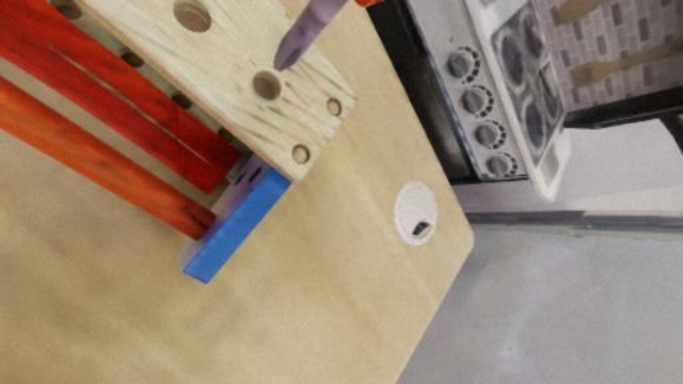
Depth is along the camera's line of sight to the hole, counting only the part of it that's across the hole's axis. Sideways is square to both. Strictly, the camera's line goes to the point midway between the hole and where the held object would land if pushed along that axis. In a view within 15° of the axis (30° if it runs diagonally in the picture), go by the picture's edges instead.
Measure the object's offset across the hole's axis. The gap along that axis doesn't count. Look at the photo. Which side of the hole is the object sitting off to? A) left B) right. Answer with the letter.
A
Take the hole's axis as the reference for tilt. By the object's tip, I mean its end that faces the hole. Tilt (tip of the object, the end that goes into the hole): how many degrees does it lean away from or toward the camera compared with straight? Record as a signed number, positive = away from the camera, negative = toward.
-7°
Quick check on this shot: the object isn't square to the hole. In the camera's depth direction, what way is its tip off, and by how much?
Toward the camera, 7°
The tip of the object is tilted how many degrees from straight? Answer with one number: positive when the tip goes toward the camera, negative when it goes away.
+7°
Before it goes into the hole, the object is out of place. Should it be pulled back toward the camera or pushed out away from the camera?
Pulled back
